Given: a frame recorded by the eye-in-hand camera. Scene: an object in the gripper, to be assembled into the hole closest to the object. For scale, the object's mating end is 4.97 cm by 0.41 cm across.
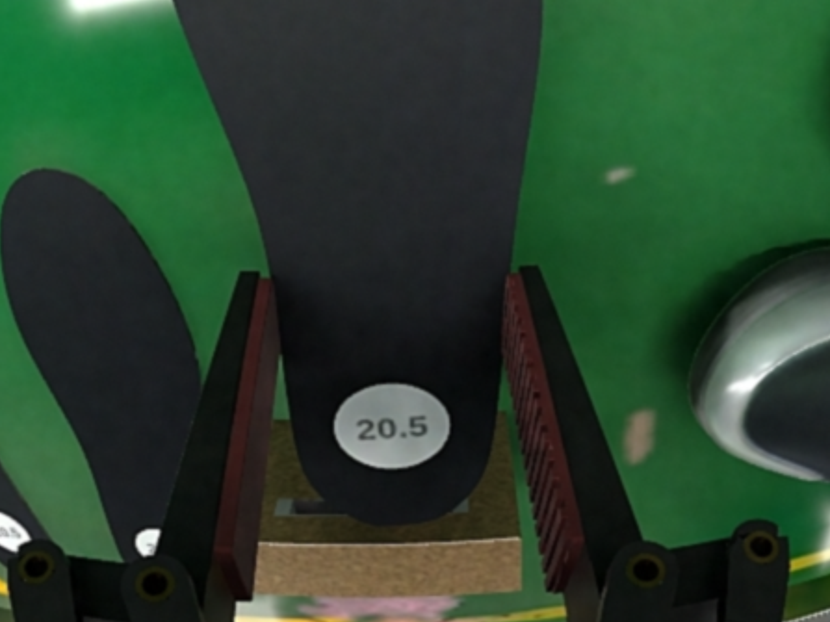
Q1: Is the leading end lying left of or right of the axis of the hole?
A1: right
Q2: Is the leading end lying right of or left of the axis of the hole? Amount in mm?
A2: right, 9 mm
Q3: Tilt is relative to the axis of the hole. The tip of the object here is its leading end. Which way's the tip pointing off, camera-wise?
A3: Away from the camera.
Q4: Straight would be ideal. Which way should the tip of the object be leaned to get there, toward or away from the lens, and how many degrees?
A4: Toward the lens, 2°
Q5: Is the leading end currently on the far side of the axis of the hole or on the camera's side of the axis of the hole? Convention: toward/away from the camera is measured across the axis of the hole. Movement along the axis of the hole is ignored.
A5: camera's side
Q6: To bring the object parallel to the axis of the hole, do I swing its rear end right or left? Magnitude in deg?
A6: right, 1 deg
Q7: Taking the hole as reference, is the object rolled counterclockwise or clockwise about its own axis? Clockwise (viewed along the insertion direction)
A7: counterclockwise
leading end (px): [403, 520]
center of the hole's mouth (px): [370, 507]
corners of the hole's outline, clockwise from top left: [292, 500], [452, 496], [452, 511], [289, 514]
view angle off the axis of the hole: 45 deg
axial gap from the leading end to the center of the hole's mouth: 12 mm
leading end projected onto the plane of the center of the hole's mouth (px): [407, 545]
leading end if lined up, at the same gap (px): [366, 482]
